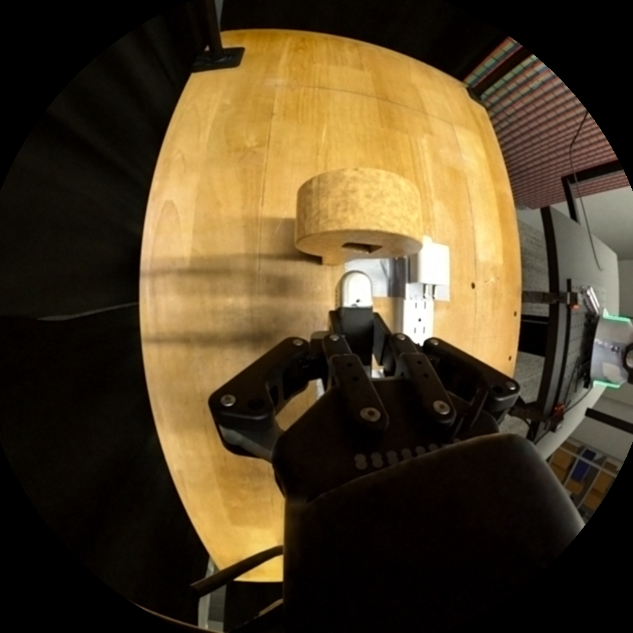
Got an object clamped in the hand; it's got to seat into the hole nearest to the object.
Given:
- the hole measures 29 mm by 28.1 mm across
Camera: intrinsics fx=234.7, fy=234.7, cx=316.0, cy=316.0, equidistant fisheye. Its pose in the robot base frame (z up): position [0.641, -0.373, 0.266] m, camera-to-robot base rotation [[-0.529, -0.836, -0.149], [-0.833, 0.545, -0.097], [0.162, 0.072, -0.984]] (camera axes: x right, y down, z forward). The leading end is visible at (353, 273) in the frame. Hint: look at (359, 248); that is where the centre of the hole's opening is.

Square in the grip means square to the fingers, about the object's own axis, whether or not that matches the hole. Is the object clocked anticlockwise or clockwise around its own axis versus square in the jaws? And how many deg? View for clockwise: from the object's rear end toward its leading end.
0 deg
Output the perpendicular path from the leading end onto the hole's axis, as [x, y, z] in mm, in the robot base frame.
[-2.3, -3.4, 1.5]
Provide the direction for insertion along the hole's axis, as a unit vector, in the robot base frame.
[0.83, -0.55, 0.00]
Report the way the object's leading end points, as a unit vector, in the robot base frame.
[0.81, -0.57, -0.15]
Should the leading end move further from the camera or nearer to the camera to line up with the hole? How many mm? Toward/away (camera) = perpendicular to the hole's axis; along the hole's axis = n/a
Hard to tell from this view: somewhere between 7.0 mm nearer and 7.0 mm further. I'd look again from closer, or from another side.
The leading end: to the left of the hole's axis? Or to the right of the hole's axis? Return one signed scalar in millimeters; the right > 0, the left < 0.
-4.3
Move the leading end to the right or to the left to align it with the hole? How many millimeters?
4.3 mm right
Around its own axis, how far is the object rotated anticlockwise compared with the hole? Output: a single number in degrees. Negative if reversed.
+7
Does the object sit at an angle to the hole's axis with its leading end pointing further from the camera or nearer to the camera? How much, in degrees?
9 deg further
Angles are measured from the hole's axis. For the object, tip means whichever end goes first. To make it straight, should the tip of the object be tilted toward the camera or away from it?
The tip should be tilted 9° toward the camera.
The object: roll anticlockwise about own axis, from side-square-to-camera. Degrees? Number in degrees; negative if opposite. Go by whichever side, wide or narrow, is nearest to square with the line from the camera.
-12
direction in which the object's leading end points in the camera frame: [0.02, -1.00, 0.08]
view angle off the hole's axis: 77 deg
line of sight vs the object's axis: 75 deg
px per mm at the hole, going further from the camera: 0.3
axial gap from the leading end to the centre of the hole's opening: 18.3 mm
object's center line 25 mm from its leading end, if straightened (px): (352, 308)
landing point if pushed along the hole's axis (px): (353, 248)
